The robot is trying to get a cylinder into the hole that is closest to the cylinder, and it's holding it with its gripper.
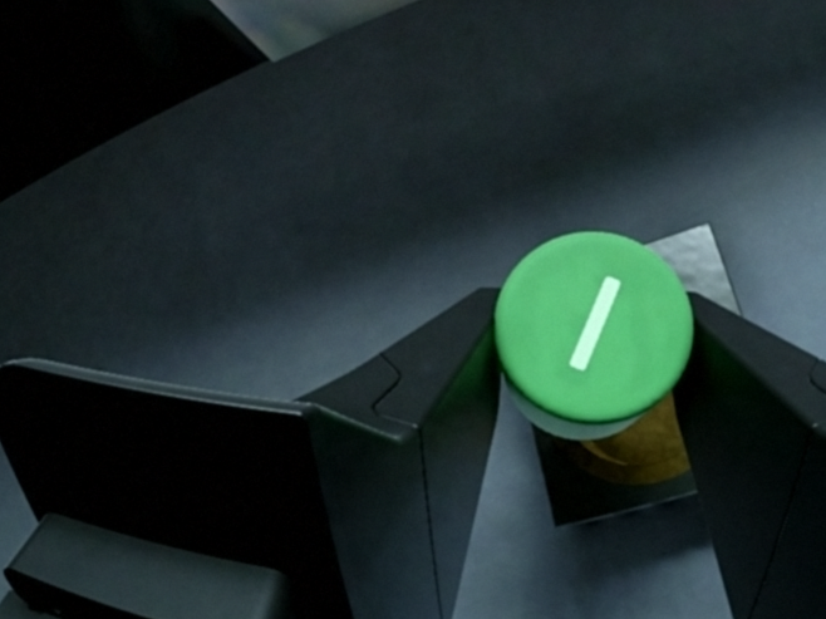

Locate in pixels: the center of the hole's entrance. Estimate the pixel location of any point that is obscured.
(636,385)
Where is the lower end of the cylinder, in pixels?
(582,362)
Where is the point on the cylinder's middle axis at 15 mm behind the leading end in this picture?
(588,344)
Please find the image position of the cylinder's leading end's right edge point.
(660,361)
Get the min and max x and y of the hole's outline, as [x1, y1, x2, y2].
[558, 309, 716, 464]
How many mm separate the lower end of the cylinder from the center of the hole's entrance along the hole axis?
Unclear when looking along the axis: about 9 to 24 mm. A look from the side would settle it.
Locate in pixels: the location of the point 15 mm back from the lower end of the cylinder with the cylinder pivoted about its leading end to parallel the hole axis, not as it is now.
(561,345)
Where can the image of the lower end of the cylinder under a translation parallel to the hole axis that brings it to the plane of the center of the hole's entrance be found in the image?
(602,378)
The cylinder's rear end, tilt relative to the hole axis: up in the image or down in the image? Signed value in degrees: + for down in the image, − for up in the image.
0
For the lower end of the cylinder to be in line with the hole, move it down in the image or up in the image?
Down
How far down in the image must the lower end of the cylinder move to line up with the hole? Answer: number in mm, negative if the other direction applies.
1.9
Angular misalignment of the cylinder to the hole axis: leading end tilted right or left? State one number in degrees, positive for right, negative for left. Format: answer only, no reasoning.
-16
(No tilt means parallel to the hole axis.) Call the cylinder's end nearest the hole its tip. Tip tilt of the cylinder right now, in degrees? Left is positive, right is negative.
+16°
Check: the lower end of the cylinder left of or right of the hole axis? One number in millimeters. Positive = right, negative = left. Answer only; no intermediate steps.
-6.9
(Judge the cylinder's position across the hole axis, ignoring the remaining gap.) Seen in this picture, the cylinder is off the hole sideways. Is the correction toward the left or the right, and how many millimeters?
Toward the right, 6.9 mm
